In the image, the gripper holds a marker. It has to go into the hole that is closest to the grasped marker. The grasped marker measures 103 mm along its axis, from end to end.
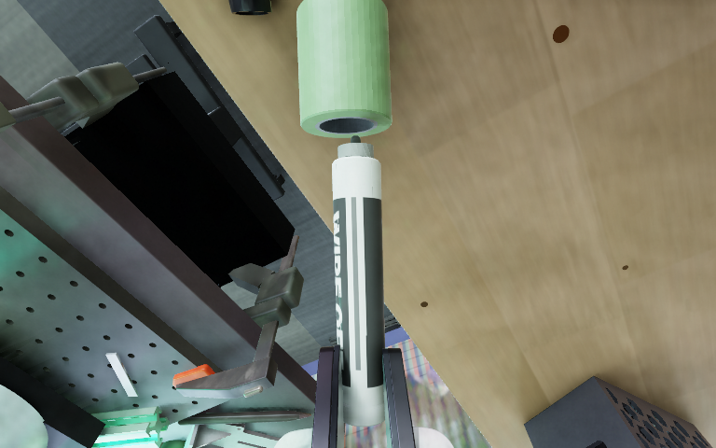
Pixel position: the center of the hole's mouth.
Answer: (346, 126)
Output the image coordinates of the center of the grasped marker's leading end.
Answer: (355, 135)
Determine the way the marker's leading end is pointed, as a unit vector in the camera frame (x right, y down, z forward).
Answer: [-0.02, -1.00, 0.03]
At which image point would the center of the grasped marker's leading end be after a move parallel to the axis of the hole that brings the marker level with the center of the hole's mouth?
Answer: (354, 122)
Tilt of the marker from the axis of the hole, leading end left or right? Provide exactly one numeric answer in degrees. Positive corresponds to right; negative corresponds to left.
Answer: +1
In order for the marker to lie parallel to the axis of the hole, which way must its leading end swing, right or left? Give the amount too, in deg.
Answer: Left, 1°
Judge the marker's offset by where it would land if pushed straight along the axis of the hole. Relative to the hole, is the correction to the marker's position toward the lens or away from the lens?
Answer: Away from the lens
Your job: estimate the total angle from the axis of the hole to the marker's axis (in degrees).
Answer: 1°
